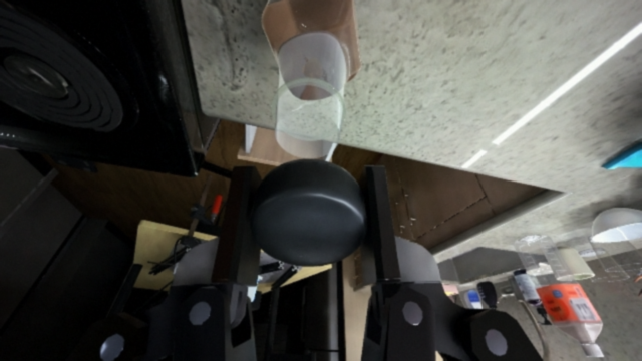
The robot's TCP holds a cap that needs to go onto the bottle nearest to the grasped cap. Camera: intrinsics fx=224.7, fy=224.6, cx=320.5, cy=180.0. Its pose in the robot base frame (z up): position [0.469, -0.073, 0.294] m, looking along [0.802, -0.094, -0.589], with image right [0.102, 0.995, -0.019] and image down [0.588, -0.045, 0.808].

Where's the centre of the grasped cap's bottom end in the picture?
(310, 202)
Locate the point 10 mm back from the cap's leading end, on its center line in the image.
(309, 221)
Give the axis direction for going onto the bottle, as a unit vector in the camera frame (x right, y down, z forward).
[0.02, -0.81, 0.59]
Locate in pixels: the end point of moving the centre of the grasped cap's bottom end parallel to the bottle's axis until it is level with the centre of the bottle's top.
(313, 138)
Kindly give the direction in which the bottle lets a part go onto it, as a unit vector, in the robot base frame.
[0.00, 0.00, -1.00]
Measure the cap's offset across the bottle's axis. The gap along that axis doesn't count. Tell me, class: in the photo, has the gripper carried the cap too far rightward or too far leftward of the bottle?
It has carried it too far rightward.
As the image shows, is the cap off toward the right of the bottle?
Yes
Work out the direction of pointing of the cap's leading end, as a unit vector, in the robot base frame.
[0.29, -0.06, -0.96]
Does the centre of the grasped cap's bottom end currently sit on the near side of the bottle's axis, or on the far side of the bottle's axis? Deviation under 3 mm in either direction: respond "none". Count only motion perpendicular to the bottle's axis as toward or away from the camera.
none
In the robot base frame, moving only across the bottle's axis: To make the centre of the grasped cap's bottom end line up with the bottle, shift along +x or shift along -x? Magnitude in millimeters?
0.6 mm -x
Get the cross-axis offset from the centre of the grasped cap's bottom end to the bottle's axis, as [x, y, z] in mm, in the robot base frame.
[-0.6, -2.9, 0.0]
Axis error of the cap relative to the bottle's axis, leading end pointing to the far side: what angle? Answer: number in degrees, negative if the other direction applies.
+17
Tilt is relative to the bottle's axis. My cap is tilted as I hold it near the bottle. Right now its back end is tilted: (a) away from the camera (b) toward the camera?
b
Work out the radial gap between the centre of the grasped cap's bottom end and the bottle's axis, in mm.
2.9
